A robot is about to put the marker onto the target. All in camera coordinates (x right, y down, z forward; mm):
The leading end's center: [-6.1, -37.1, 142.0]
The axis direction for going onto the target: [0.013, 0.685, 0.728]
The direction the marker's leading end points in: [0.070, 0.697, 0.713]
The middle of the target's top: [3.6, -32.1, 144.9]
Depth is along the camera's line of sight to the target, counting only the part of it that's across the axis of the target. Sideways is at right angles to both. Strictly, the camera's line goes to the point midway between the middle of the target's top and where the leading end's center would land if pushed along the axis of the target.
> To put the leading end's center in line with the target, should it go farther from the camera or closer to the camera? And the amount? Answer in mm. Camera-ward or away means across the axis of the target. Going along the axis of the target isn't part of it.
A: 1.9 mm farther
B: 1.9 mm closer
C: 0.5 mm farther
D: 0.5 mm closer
B

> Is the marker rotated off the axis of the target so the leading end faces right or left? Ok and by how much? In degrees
3° right

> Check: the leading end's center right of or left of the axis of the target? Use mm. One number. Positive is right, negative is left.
-9.6

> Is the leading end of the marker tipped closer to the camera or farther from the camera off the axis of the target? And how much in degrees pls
1° closer
